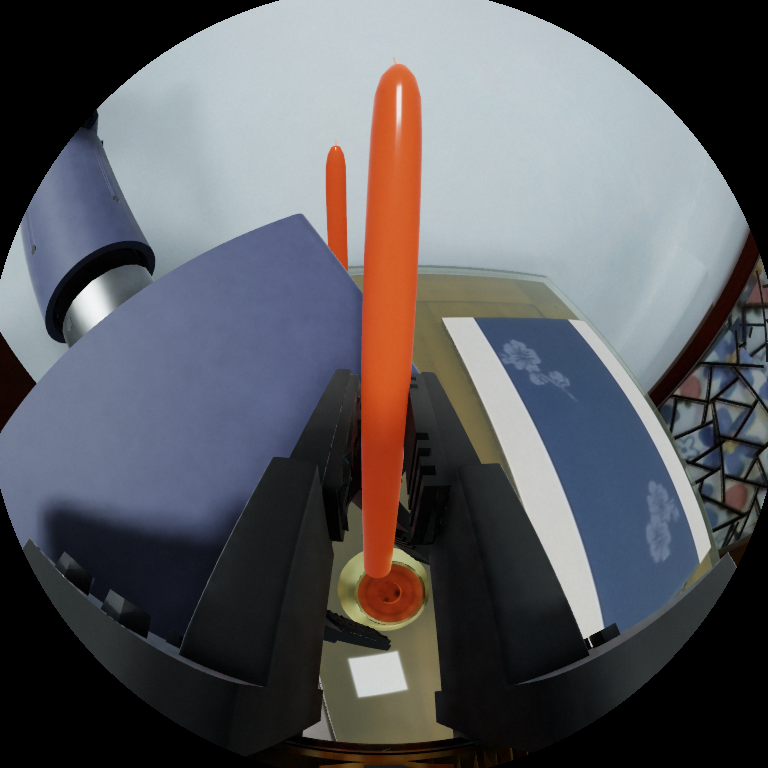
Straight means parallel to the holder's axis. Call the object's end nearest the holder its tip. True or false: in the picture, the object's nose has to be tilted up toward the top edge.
True
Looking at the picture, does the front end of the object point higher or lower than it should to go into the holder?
lower
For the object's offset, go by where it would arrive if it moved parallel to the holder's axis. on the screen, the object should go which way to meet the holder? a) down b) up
a
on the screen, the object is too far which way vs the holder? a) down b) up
b
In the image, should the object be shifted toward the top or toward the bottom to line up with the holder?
Toward the bottom
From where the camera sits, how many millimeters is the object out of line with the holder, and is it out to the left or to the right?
7.0 mm, to the left
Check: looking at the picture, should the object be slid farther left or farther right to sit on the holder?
Farther right
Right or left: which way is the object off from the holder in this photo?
It's off to the left.
